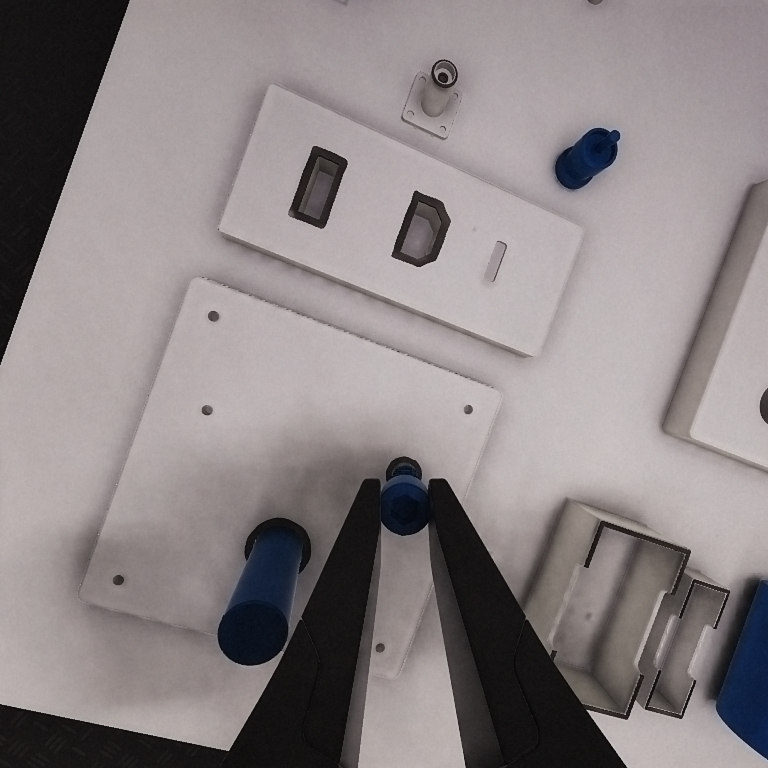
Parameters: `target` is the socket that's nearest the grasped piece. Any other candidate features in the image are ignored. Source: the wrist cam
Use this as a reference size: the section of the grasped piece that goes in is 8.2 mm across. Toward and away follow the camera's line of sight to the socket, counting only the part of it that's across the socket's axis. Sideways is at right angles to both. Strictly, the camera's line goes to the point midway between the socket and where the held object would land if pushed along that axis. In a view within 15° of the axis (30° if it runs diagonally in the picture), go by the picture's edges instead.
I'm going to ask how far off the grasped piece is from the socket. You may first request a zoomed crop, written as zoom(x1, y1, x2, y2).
zoom(350, 420, 450, 520)
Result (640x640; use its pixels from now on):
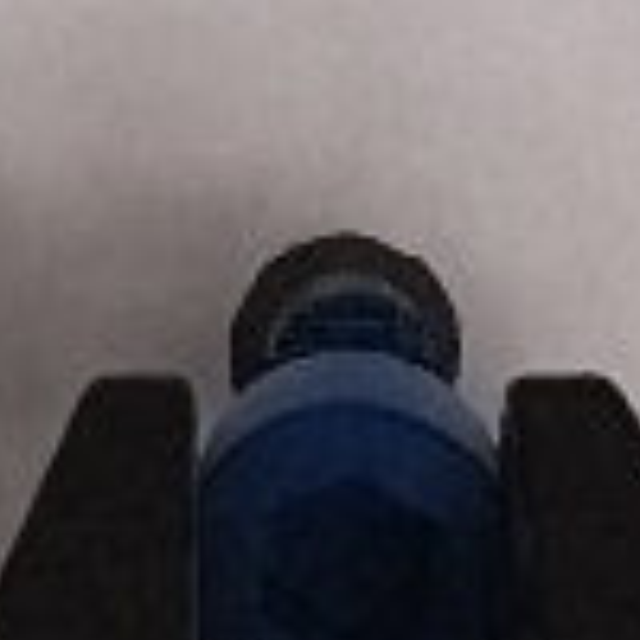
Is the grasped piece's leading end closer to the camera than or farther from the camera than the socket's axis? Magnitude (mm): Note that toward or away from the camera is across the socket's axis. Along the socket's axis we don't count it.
3.5 mm closer
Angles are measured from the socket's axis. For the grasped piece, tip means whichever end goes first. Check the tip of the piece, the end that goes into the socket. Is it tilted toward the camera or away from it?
Away from it
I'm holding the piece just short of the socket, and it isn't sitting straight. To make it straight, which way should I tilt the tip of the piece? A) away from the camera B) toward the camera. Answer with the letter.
B
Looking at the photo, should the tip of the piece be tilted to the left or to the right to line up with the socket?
To the left.
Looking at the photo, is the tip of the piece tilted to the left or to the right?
To the right.
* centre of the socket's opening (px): (345, 351)
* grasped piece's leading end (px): (354, 373)
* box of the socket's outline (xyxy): [265, 272, 424, 430]
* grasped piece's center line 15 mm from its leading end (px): (352, 467)
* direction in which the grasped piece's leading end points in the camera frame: [0.06, -0.02, 1.00]
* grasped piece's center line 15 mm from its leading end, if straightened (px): (419, 479)
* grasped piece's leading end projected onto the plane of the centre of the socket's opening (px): (310, 300)
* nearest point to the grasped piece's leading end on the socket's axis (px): (393, 429)
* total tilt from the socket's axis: 11 degrees
